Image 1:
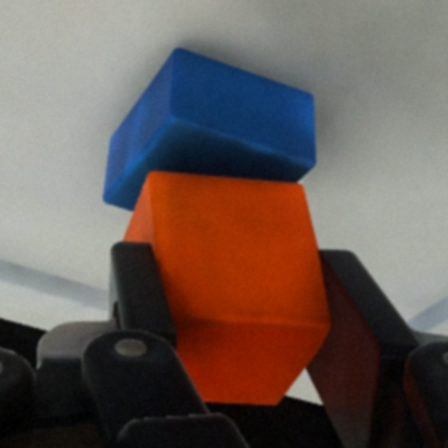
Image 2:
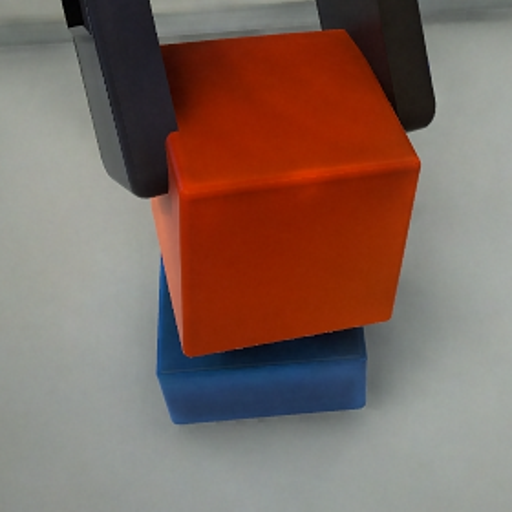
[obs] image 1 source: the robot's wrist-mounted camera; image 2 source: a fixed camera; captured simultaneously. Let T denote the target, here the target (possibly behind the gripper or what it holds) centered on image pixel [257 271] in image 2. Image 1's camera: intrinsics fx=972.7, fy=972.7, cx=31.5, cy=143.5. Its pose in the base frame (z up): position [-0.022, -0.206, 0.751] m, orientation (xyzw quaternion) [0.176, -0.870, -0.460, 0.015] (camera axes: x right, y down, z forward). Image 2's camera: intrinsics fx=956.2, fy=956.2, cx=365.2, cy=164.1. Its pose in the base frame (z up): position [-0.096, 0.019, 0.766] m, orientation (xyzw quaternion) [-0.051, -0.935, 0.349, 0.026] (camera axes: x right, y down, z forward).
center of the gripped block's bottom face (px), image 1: [204, 222]
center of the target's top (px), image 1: [204, 186]
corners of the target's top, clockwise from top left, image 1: [170, 117], [321, 166], [233, 245], [99, 204]
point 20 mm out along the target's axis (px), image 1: [200, 279]
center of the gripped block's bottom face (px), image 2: [266, 262]
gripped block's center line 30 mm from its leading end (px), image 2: [276, 98]
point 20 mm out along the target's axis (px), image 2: [247, 187]
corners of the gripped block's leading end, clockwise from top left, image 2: [150, 207], [333, 182], [393, 323], [183, 362]
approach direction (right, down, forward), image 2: [-0.01, 0.66, 0.76]
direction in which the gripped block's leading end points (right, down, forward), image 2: [-0.11, 0.75, 0.65]
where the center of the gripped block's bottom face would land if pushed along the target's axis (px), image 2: [269, 285]
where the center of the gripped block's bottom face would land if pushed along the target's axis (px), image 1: [205, 196]
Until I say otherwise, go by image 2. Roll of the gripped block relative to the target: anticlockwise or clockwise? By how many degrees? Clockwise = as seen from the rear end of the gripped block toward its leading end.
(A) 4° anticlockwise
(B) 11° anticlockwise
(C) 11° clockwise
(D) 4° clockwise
B
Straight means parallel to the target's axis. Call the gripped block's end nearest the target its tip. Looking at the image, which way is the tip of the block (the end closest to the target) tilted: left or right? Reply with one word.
left
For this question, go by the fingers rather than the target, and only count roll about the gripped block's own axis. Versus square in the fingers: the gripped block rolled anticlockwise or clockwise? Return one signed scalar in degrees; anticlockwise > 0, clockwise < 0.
-8
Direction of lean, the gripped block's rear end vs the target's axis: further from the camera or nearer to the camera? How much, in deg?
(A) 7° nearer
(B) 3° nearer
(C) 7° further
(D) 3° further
C
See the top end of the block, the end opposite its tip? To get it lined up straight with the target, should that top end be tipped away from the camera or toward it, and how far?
Toward the camera, 7 degrees.
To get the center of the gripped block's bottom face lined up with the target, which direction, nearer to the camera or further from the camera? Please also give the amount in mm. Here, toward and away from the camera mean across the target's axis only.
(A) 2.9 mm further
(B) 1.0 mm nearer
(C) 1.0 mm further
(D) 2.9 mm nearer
A
